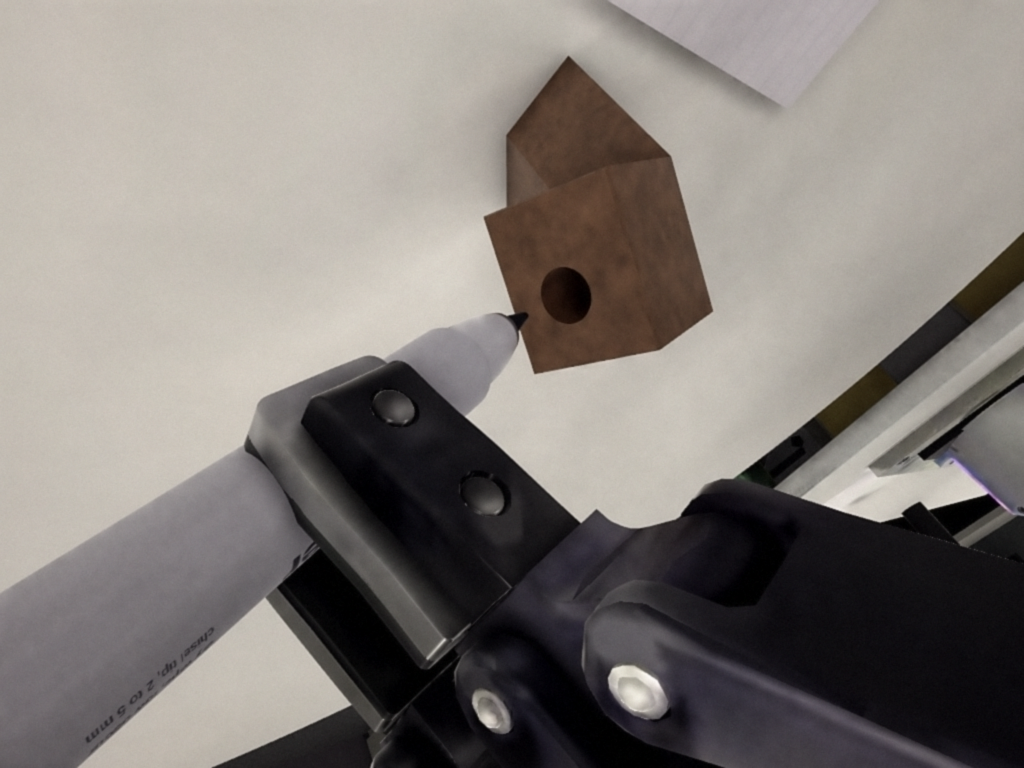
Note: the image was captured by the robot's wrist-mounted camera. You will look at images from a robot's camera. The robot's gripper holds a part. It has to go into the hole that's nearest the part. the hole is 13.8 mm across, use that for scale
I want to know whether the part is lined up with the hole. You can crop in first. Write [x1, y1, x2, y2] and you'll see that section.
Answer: [340, 170, 590, 420]
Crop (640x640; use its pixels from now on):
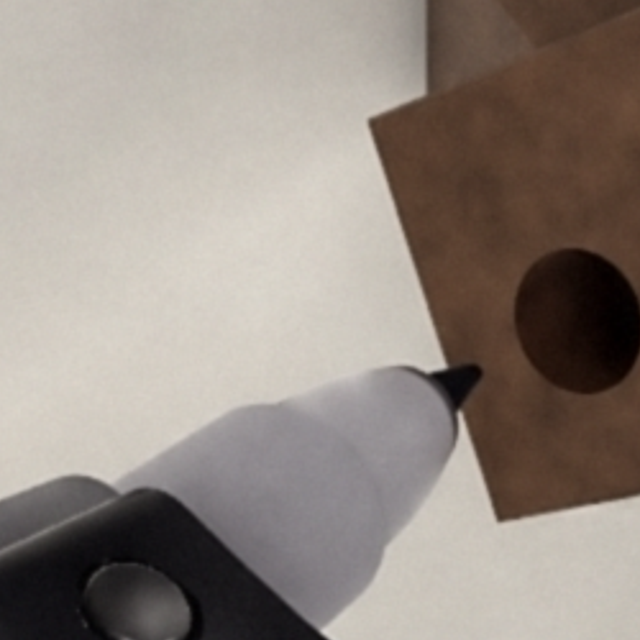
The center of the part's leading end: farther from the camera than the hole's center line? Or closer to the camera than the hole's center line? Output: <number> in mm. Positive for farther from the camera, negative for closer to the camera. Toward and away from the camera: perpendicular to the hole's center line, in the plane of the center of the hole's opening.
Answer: 0
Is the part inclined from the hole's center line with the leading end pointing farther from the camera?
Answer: yes
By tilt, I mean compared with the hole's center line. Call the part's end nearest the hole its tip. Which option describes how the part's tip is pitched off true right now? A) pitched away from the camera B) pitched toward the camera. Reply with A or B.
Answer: A
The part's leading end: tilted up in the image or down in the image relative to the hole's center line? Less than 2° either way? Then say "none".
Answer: up
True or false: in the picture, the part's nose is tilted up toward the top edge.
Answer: True
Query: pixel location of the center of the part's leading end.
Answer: (461, 379)
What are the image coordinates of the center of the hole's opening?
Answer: (577, 322)
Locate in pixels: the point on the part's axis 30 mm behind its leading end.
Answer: (267, 524)
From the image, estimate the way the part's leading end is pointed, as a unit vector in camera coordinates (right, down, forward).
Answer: [0.46, -0.42, 0.78]
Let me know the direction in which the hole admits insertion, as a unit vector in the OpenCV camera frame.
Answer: [0.56, -0.32, 0.76]
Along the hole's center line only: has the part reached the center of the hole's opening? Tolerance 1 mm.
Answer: no
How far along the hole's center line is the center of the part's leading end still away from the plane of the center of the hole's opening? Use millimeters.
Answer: 20 mm
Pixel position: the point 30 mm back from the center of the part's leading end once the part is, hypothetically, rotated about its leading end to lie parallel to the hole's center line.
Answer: (226, 483)
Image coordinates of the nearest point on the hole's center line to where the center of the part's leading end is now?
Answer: (456, 375)
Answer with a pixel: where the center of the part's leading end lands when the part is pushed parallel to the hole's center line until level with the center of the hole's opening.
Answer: (581, 325)
